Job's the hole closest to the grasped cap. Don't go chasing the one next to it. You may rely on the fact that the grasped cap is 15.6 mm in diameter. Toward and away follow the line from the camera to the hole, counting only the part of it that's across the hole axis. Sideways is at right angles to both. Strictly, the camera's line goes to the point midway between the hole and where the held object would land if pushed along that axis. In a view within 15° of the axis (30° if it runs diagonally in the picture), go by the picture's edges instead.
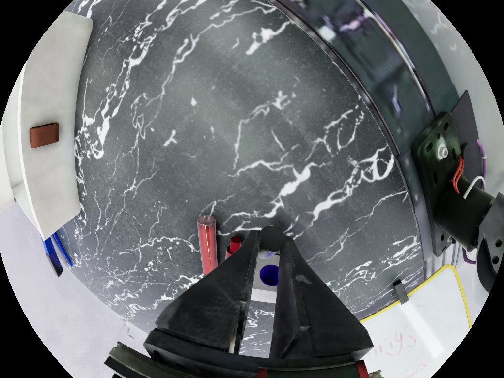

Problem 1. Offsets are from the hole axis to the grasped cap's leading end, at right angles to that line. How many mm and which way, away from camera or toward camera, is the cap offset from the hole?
7 mm away from the camera.
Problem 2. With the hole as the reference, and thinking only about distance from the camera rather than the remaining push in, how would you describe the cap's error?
Further from the camera than the target
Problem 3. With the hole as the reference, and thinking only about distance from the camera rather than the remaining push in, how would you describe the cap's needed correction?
Closer to the camera
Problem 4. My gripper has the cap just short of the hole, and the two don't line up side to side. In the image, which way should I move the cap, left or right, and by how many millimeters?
Right, 14 mm
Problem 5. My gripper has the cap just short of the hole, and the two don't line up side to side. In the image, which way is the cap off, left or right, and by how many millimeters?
Left, 14 mm
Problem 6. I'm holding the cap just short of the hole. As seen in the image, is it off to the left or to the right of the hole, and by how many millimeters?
To the left, 14 mm
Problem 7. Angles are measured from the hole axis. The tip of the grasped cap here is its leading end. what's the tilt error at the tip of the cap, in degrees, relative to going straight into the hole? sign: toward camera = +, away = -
-24°
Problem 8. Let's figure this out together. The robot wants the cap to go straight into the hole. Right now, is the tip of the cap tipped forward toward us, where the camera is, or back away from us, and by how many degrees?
Back away from us, 24 degrees.
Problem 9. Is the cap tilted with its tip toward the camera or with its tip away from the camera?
It's tilted 24° with its tip away from the camera.
